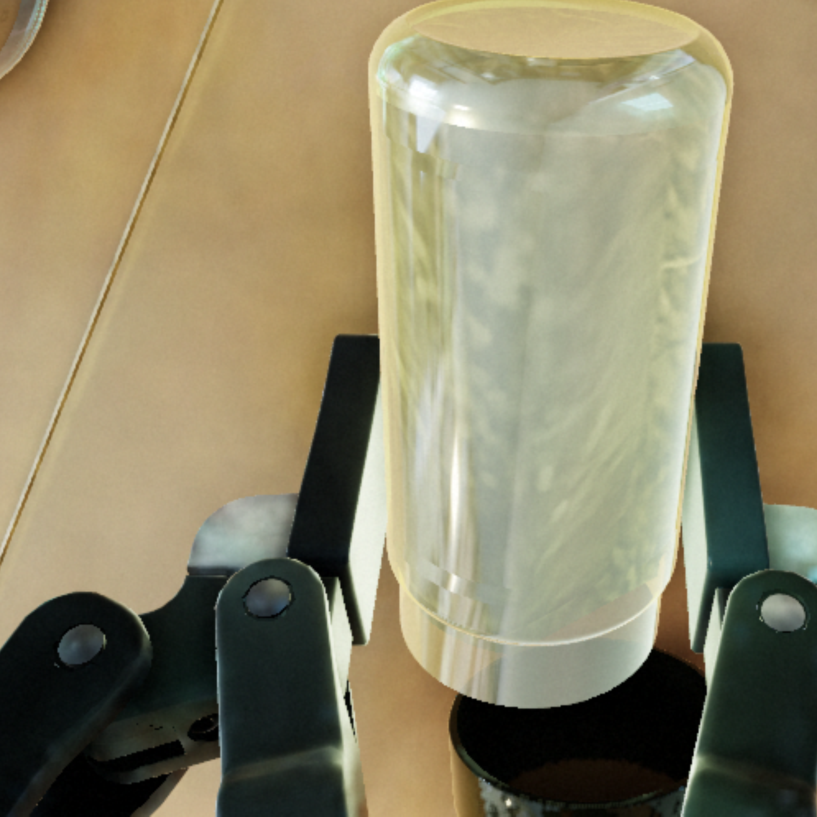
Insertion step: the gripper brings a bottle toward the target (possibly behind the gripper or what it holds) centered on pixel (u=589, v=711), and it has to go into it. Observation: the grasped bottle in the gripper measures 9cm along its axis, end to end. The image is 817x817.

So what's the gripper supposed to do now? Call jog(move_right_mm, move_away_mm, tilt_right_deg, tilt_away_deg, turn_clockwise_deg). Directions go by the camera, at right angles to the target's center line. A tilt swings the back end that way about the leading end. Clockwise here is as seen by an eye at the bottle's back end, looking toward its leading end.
jog(8.9, -4.1, -4, 13, 0)

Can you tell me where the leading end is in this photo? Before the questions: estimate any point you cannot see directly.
x=529, y=609

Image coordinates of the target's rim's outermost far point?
x=584, y=639

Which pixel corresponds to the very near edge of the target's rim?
x=596, y=802

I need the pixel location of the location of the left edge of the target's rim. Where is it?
x=455, y=715

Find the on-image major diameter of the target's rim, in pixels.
270 px

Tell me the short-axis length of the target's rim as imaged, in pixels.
161 px

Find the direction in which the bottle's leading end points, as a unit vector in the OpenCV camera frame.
[-0.04, 0.88, 0.48]

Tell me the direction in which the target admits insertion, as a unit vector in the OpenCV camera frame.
[0.03, 0.96, 0.27]

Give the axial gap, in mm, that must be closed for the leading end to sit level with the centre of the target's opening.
15.6 mm

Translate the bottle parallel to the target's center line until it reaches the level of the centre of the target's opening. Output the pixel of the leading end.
x=532, y=697

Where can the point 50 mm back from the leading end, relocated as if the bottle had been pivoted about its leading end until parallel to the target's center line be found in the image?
x=517, y=296
